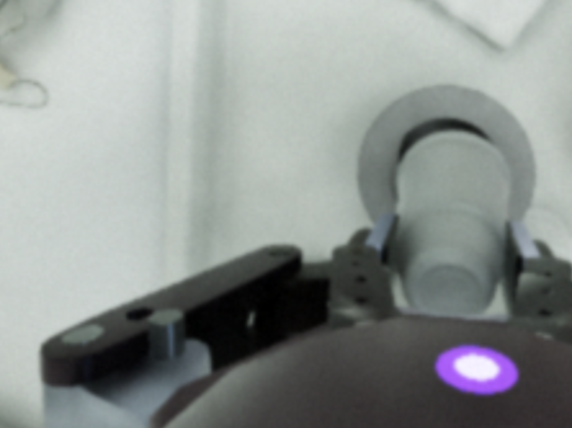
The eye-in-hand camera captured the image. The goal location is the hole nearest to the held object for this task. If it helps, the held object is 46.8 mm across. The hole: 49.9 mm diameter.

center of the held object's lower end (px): (453, 182)
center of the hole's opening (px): (445, 175)
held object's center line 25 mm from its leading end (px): (451, 212)
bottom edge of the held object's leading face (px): (453, 231)
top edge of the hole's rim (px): (445, 118)
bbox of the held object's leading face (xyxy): [397, 129, 510, 231]
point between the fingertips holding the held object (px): (450, 242)
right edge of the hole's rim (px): (503, 175)
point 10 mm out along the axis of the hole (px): (445, 179)
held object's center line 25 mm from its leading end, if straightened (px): (452, 195)
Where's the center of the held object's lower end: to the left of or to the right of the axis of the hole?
right
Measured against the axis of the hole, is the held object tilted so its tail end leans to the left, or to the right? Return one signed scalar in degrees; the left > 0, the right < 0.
0.7
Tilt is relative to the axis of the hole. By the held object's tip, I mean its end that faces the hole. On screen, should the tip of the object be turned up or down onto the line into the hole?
down
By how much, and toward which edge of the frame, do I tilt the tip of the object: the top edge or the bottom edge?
14.8° toward the bottom edge
